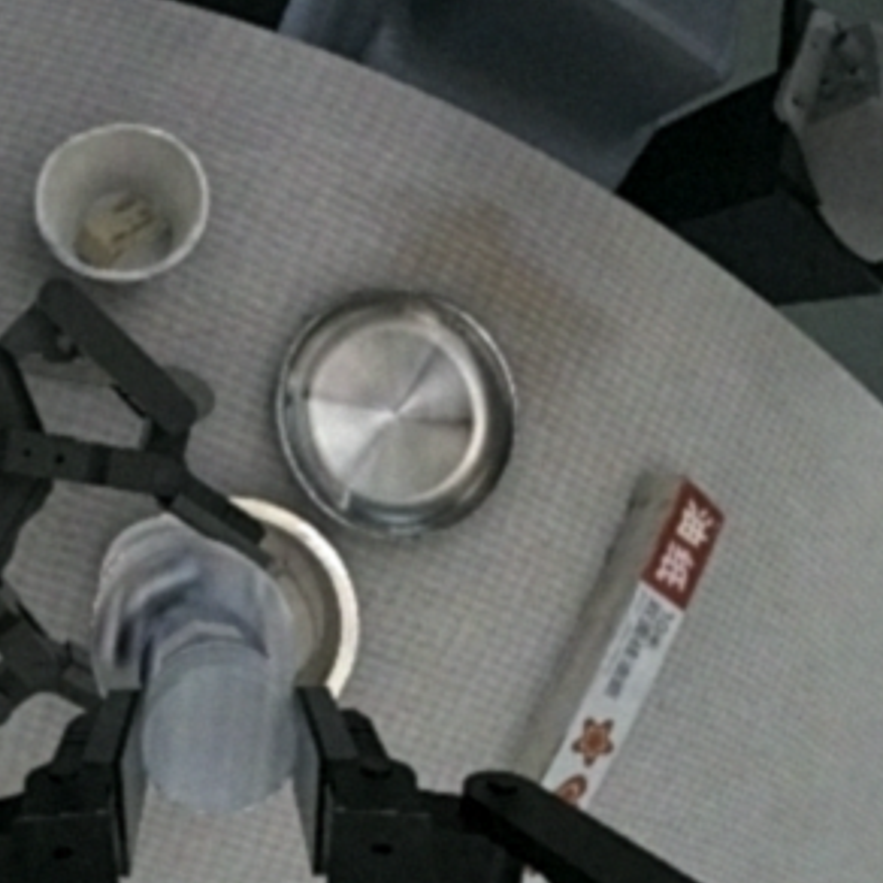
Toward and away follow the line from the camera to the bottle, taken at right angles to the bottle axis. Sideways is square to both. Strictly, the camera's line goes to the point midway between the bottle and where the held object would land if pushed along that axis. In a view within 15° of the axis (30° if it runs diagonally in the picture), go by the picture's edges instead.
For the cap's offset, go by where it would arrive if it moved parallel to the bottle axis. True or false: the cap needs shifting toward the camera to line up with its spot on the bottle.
True

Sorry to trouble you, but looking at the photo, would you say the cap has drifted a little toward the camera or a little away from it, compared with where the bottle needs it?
away

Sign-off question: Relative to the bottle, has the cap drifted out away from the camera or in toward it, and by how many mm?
Out away from the camera, 2.4 mm

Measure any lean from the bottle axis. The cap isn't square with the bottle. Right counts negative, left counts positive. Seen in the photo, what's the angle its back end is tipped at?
7°
